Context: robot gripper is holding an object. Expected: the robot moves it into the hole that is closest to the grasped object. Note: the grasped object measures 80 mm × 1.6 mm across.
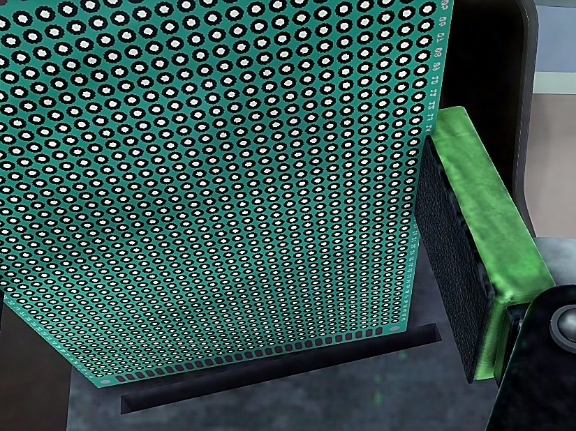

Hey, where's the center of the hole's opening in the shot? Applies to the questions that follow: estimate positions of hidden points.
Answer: x=277, y=368

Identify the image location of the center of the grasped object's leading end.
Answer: x=250, y=357

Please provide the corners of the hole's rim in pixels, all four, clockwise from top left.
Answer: x=120, y=395, x=435, y=322, x=442, y=340, x=120, y=414

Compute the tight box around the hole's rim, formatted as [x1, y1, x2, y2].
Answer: [120, 322, 442, 414]

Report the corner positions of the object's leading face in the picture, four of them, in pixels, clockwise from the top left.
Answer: x=98, y=382, x=404, y=325, x=405, y=331, x=98, y=388

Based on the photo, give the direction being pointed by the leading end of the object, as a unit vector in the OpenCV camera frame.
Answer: [0.12, 0.47, 0.87]

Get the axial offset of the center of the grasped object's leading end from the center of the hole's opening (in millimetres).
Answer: 4.7

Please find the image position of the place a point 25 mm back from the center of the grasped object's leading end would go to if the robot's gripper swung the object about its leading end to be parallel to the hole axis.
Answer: x=225, y=295

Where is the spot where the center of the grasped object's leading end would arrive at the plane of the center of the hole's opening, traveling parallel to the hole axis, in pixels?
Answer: x=254, y=367

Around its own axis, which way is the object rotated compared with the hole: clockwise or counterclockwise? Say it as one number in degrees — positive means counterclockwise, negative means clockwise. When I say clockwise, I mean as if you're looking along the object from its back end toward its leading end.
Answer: -1.6

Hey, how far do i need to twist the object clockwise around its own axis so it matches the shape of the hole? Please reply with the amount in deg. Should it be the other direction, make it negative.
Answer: -1.6

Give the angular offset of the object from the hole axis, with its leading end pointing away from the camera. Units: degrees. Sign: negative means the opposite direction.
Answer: 14.7

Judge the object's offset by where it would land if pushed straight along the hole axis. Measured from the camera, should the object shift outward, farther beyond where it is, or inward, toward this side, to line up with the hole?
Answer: Inward

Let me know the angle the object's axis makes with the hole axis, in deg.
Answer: 14.7
